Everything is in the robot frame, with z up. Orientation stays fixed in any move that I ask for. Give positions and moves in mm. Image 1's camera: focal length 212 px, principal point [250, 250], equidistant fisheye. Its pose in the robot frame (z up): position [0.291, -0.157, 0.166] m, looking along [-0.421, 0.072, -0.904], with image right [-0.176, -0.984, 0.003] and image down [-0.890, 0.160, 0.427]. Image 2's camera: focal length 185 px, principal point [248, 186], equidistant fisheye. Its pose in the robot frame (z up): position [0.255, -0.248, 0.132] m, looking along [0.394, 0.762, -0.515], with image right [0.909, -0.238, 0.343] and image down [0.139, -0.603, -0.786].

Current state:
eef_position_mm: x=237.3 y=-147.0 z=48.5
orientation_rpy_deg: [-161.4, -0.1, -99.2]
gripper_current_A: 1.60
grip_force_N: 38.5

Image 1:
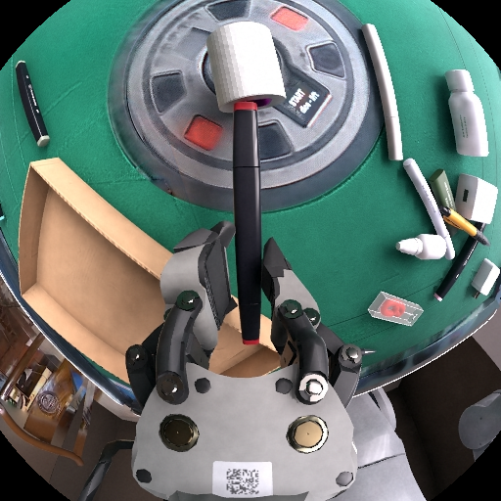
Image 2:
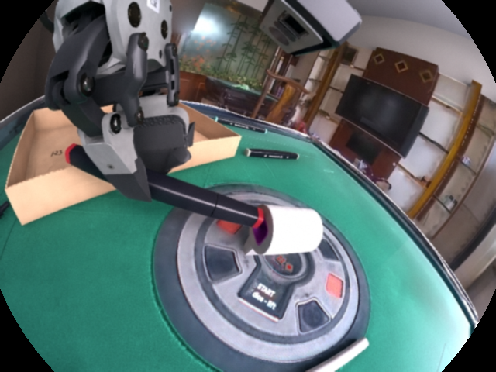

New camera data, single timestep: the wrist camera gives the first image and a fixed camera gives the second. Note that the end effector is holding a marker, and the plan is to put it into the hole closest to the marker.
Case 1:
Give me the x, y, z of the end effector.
x=237.3 y=-147.0 z=48.5

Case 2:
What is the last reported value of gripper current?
1.60 A

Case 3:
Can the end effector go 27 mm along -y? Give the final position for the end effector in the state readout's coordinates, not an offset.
x=237.3 y=-174.0 z=48.5
